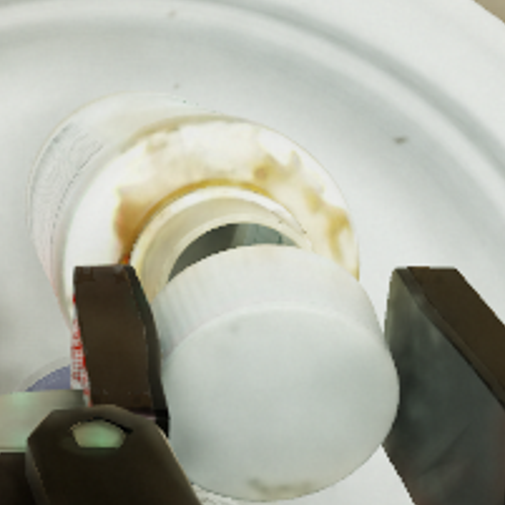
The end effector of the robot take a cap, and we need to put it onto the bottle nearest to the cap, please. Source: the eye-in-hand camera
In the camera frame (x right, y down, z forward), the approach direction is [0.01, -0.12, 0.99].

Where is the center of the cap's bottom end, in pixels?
(255, 345)
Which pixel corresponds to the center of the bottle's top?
(241, 297)
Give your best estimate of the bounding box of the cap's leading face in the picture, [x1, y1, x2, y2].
[133, 242, 377, 441]
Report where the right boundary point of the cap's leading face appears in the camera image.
(377, 346)
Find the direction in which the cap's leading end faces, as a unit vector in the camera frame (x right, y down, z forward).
[0.01, -0.49, 0.87]
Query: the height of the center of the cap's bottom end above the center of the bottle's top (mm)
20.8
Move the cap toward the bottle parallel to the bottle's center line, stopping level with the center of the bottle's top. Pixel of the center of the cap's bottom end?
(219, 307)
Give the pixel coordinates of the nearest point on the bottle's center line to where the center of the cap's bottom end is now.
(280, 335)
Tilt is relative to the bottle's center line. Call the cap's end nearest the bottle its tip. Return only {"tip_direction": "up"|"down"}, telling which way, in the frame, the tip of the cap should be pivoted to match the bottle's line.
{"tip_direction": "down"}
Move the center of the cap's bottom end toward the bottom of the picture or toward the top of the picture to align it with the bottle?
up
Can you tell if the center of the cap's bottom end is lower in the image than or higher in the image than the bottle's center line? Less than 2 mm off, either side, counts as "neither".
neither
